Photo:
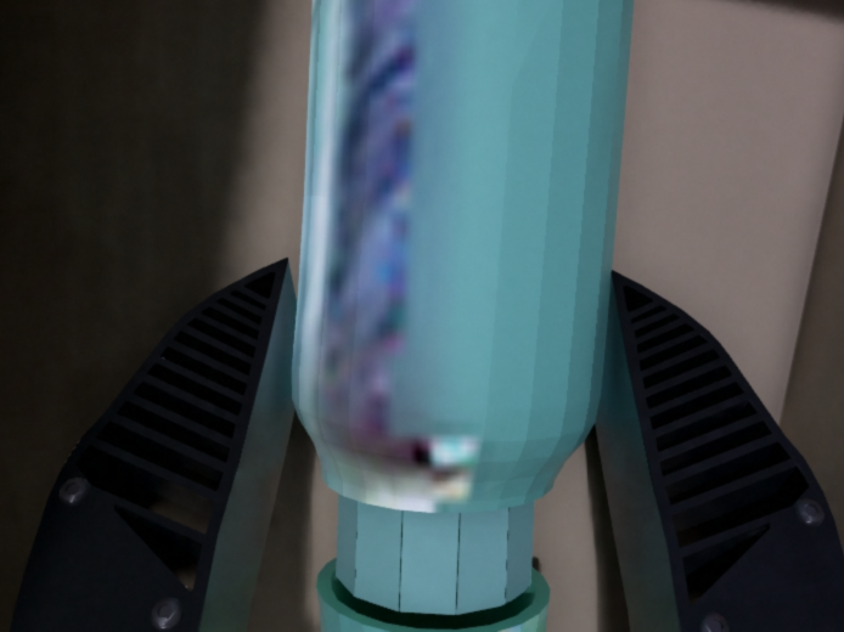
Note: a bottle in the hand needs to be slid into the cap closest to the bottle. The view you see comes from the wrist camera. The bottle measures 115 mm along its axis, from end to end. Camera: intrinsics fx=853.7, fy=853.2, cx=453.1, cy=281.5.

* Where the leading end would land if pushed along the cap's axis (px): [434, 578]
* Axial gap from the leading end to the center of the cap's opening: 1.3 mm
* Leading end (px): [434, 571]
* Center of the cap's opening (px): [433, 581]

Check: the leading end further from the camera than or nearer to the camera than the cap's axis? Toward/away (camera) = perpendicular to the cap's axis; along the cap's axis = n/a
Further

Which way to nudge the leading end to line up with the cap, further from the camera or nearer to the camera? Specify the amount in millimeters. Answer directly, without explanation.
Nearer, 1.5 mm
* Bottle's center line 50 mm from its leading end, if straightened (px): [448, 287]

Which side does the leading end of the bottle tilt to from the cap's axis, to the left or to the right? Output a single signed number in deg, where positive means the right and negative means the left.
+1
